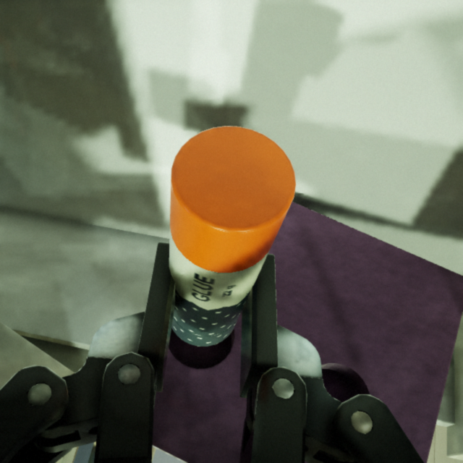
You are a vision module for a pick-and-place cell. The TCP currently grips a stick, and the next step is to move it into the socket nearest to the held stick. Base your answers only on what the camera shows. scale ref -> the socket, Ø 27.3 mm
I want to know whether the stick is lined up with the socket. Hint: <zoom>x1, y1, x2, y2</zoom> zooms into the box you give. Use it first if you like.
<zoom>100, 190, 320, 410</zoom>
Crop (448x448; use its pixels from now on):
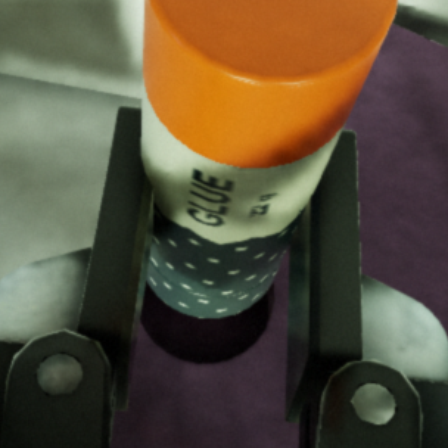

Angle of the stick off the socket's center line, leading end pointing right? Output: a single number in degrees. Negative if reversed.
-0.6

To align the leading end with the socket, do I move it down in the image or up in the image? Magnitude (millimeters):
3.8 mm down

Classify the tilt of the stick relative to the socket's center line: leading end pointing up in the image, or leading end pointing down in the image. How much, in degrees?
0.7 degrees down

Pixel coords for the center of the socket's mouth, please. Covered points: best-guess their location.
(205, 293)

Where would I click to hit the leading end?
(210, 249)

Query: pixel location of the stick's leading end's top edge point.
(211, 182)

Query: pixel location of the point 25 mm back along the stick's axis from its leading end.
(218, 202)

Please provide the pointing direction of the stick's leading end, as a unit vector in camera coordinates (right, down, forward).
[-0.11, 0.45, 0.89]

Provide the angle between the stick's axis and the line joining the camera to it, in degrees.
17.7

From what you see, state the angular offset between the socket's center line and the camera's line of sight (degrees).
14.5

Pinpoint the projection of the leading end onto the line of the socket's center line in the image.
(209, 269)

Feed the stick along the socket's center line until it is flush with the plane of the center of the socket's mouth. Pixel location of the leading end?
(206, 274)
